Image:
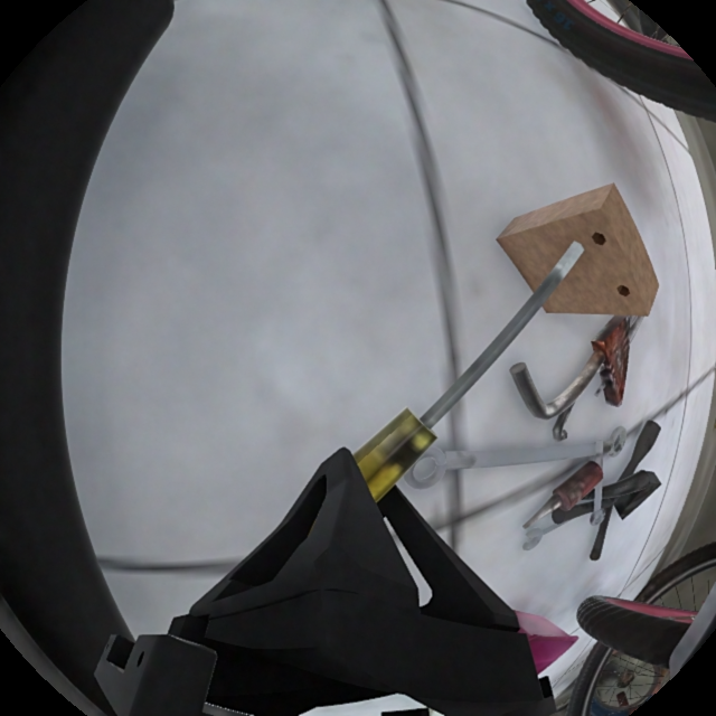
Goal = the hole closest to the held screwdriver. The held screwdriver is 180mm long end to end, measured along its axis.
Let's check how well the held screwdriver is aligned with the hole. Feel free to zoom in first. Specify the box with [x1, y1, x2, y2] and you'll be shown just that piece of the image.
[510, 140, 660, 290]
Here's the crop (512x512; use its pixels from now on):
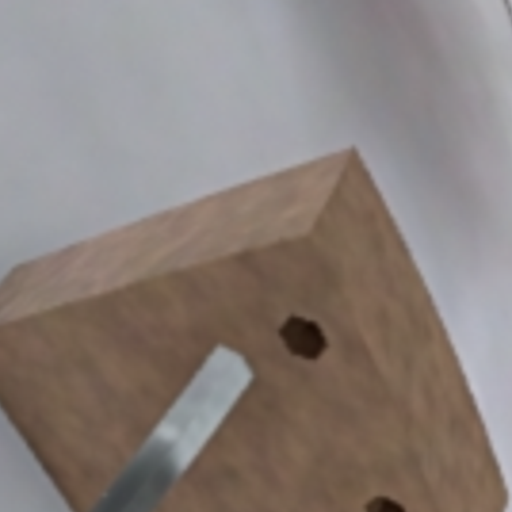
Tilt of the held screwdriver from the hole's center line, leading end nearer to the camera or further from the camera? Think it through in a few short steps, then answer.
Leading end at (231, 365)
20 mm back along its center line: (156, 470)
If it were straight, that would be at (168, 466)
The difference has a component of 12.0 px further from the camera
At about 5.25 px/mm, that's 12.0 / 5.25 = 2.3 mm
Its tail end leans asin(2.3 / 20) = 7° that way, so its leading end points nearer to the camera
So: Nearer
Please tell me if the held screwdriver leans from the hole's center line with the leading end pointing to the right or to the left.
Right
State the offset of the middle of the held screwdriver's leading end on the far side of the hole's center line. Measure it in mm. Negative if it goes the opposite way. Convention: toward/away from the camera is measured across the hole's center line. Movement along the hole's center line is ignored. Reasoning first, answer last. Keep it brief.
Leading end at (231, 365), hole at (303, 338)
Gap along the axis ≈ 19.9 mm
Pushed straight in, it lands at (280, 282)
Its miss has a component of 32.9 px nearer to the camera
Scale that way ≈ 5.23 px/mm
Offset = 32.9 / 5.23 = 6.3 mm
So: -6.3
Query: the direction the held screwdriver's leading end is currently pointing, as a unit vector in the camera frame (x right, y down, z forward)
[0.69, -0.72, -0.07]
